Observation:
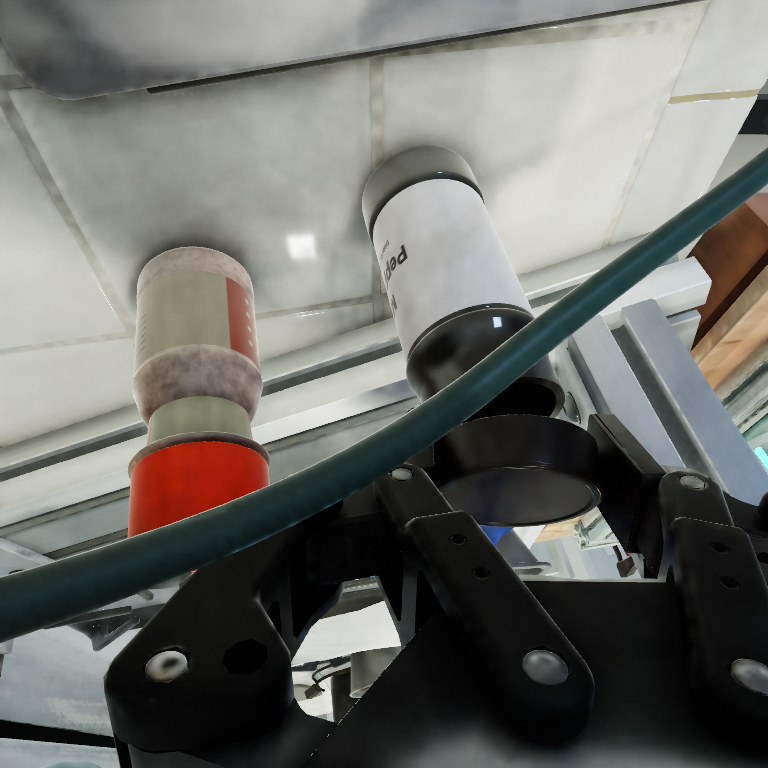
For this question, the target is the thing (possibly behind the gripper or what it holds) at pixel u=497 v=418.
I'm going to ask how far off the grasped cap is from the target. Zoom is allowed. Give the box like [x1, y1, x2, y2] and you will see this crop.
[380, 330, 640, 590]
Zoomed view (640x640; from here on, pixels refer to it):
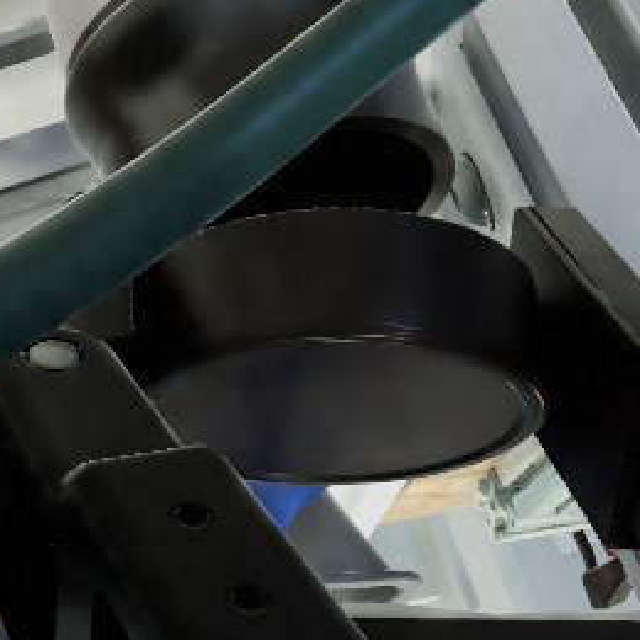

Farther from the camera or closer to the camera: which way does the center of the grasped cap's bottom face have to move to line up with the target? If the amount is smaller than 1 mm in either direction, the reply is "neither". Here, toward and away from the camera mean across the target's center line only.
neither

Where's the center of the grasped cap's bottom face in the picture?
(324, 303)

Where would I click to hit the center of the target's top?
(289, 218)

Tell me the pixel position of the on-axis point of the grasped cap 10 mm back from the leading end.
(329, 386)

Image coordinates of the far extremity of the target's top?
(314, 286)

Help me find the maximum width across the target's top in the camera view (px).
344

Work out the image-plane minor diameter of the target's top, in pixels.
157

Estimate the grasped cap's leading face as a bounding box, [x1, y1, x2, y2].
[125, 205, 533, 380]

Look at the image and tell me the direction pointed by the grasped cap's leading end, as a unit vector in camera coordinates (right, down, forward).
[0.06, -0.85, 0.53]

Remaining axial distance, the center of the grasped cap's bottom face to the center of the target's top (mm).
11.6 mm

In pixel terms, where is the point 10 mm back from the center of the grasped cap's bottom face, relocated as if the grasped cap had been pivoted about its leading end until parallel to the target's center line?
(354, 383)

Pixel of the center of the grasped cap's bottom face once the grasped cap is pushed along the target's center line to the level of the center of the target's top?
(292, 216)
